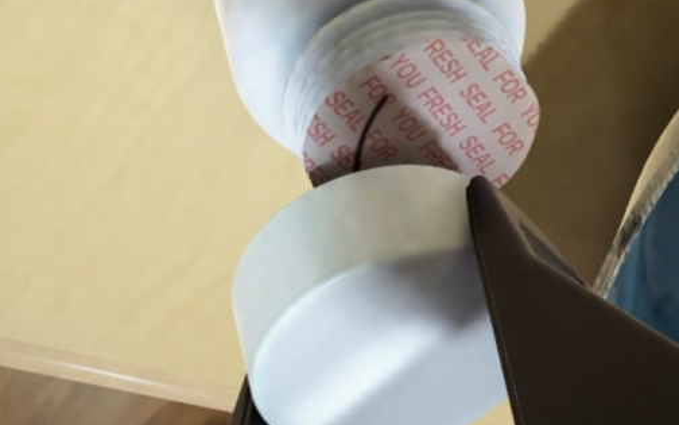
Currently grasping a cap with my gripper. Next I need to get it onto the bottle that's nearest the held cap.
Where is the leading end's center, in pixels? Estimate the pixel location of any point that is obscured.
[375, 273]

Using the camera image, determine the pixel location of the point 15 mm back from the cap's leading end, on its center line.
[401, 349]

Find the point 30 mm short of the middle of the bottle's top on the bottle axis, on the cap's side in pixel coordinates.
[489, 290]

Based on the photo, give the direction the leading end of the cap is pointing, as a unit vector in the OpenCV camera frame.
[-0.25, -0.61, 0.76]

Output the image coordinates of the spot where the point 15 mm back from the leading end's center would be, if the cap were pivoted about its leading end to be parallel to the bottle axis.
[400, 349]

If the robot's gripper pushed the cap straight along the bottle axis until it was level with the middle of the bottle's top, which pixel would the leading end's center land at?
[363, 236]

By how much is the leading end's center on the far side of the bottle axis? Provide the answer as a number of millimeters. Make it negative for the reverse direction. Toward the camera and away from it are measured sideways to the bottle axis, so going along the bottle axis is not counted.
+14
